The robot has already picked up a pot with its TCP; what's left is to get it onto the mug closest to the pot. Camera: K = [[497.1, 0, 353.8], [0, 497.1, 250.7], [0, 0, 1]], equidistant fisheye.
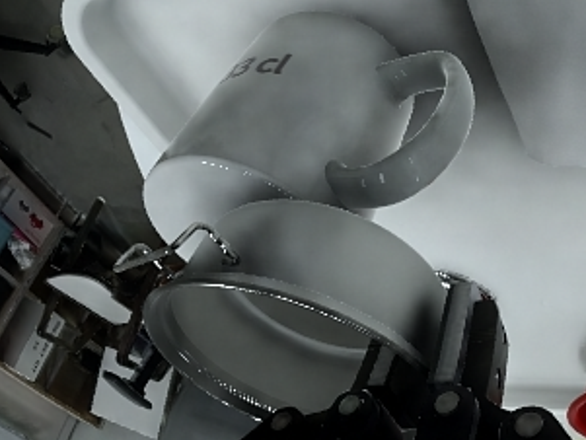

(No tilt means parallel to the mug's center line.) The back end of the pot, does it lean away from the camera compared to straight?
No

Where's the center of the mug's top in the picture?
(240, 244)

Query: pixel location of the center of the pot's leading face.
(326, 287)

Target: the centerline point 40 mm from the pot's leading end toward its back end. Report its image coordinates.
(286, 389)

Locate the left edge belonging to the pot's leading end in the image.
(215, 235)

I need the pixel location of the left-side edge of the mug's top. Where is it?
(140, 197)

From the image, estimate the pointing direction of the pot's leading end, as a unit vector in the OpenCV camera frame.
[0.27, -0.74, 0.62]

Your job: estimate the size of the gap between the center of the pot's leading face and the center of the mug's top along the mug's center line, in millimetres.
3.6 mm

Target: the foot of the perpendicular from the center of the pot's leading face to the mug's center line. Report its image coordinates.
(236, 252)

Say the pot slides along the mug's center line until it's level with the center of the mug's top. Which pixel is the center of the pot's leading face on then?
(329, 279)

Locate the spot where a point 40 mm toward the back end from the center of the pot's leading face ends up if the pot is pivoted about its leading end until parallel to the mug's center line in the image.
(285, 392)
